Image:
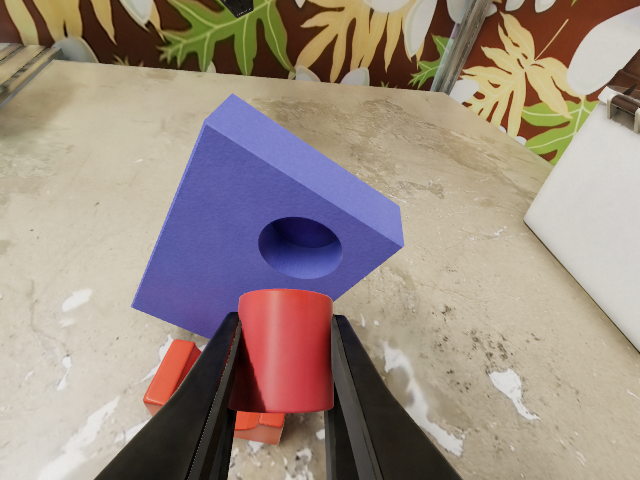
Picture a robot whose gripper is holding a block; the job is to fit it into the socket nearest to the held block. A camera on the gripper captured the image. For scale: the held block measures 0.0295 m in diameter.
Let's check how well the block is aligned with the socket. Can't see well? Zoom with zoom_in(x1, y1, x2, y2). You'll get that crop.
zoom_in(120, 130, 470, 480)
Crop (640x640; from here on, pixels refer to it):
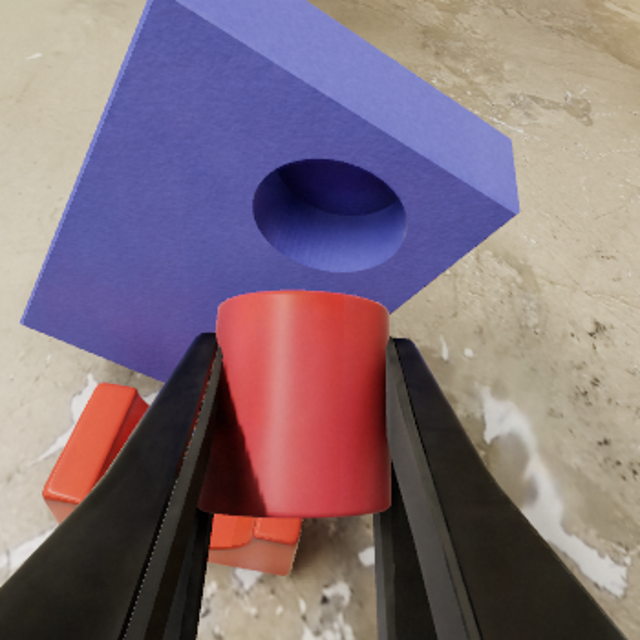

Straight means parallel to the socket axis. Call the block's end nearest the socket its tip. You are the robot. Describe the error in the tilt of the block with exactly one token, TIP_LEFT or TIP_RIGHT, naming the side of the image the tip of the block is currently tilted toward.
TIP_LEFT

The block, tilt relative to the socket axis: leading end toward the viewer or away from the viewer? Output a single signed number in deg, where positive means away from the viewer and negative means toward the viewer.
-23

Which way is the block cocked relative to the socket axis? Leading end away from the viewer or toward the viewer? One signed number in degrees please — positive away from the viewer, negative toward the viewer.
-23

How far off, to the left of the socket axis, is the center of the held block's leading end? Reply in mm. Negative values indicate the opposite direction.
0.4
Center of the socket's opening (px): [329, 220]
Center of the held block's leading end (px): [305, 310]
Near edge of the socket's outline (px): [343, 161]
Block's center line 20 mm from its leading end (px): [298, 433]
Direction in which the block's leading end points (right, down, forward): [0.01, -0.92, 0.39]
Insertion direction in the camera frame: [0.12, -0.67, 0.74]
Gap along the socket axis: 22.5 mm
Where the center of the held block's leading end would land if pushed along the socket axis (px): [327, 221]
